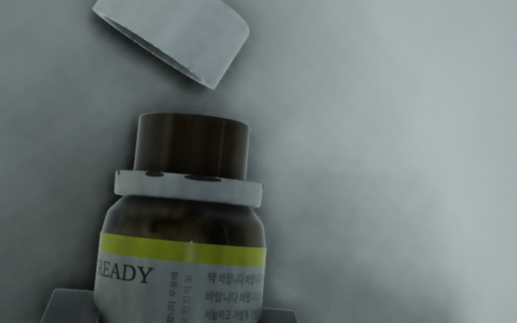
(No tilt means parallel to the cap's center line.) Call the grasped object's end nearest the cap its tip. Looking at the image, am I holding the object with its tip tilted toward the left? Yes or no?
Yes
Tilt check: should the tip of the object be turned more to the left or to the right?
right
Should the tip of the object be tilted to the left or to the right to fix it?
The tip should be tilted to the right.
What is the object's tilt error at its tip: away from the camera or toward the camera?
The tip is off by 8° away from the camera.
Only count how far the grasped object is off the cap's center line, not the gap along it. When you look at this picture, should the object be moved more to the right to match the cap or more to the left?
left
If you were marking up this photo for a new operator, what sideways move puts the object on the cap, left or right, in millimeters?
Left, 10.9 mm
